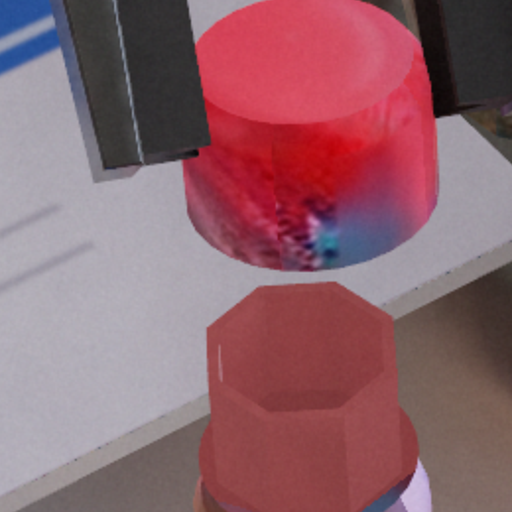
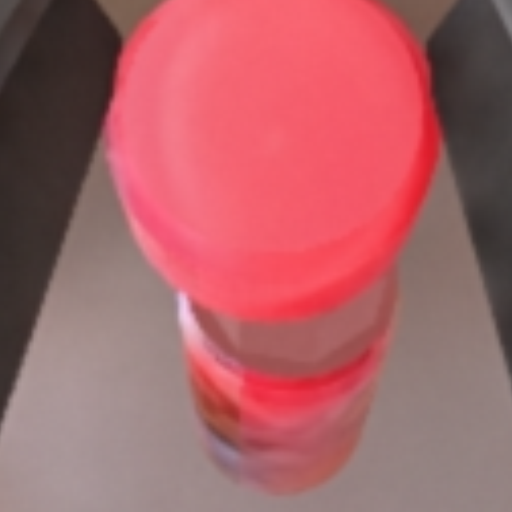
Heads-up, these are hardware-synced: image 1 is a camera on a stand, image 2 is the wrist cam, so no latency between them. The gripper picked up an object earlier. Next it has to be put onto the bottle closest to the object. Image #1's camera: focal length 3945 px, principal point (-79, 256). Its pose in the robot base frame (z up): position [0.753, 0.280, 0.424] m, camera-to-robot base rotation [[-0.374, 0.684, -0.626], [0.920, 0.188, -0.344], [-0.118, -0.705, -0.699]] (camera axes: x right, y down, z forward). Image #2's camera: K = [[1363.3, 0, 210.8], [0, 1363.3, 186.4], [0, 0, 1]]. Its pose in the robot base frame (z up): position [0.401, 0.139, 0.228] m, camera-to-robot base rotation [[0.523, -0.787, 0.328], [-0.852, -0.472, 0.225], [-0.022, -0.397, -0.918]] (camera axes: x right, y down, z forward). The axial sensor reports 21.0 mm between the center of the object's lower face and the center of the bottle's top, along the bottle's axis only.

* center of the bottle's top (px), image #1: (300, 350)
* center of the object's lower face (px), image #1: (312, 195)
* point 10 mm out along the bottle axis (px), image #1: (296, 290)
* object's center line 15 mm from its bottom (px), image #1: (303, 89)
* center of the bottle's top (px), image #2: (296, 220)
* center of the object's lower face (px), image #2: (270, 175)
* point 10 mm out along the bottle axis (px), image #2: (299, 184)
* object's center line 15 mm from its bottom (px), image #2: (271, 124)
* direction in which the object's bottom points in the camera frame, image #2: [0.03, 0.28, 0.96]
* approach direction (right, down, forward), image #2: [0.02, 0.40, 0.92]
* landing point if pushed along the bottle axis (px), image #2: (267, 251)
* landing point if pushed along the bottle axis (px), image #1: (320, 322)
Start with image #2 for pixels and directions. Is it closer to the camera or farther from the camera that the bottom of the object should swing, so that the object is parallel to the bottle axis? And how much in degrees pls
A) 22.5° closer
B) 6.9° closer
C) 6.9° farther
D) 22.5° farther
B
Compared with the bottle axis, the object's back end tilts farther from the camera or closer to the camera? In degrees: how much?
6.9° closer
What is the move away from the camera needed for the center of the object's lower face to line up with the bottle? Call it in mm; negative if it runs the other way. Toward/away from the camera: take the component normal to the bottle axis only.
4
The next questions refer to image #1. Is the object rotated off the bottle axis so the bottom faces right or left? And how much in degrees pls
0.5° right
